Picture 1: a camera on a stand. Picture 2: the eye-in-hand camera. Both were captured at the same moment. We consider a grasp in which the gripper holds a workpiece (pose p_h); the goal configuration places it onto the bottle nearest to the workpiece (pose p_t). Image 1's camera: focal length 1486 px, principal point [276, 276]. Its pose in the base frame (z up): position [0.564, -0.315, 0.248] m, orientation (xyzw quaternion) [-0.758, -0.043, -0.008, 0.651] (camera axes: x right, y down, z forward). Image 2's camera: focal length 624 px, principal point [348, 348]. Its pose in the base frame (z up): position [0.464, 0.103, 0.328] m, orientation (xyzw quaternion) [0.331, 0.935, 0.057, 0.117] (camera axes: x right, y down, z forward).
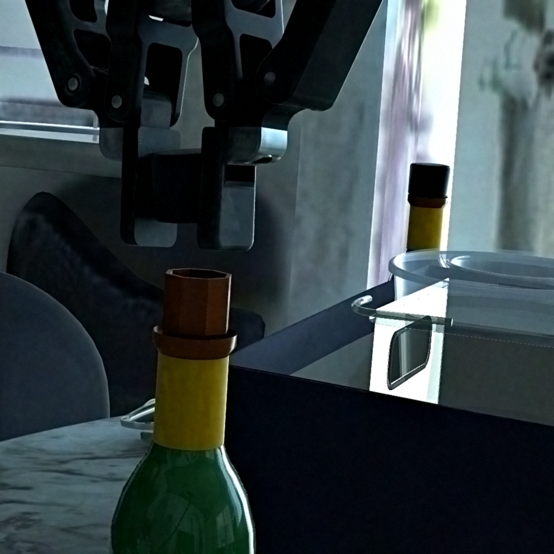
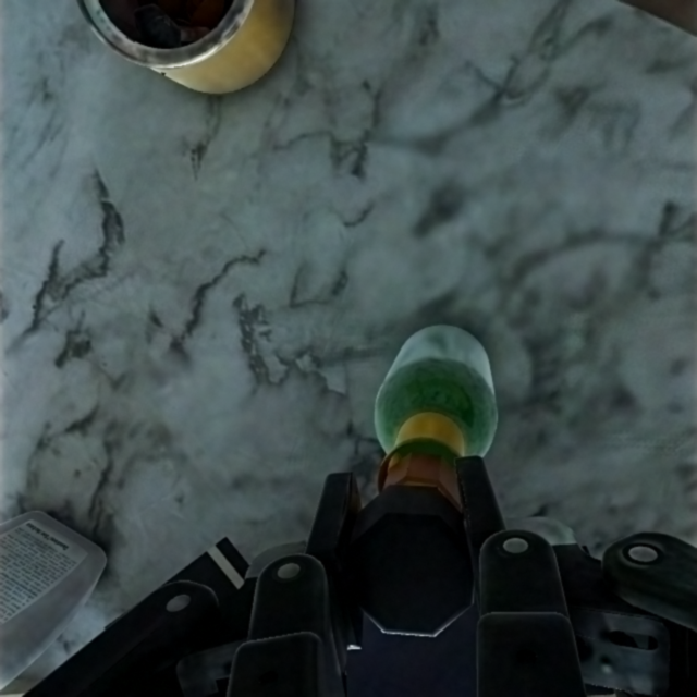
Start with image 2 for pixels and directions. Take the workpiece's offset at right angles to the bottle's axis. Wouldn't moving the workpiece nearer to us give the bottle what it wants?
No

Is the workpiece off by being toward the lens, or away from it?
Toward the lens, 3 mm.

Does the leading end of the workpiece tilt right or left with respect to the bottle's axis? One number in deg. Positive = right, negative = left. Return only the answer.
-4

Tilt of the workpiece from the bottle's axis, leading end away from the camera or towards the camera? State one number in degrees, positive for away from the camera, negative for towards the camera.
6

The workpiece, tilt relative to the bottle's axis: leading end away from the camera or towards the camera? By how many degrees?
Away, 6°
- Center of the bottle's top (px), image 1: [198, 273]
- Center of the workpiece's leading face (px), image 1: [195, 219]
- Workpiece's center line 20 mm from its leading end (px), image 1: [192, 155]
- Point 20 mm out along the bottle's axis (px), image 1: [202, 211]
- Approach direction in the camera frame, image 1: [-0.07, 0.99, 0.15]
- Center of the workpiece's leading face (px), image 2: [411, 535]
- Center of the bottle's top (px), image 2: [418, 514]
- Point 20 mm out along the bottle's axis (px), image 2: [412, 553]
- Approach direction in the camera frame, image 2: [0.18, -0.18, 0.97]
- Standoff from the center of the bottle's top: 18 mm
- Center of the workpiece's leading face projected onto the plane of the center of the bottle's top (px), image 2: [416, 502]
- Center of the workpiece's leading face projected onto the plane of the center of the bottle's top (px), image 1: [192, 274]

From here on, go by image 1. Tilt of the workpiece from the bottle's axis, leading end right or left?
Right

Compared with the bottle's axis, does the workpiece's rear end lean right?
No
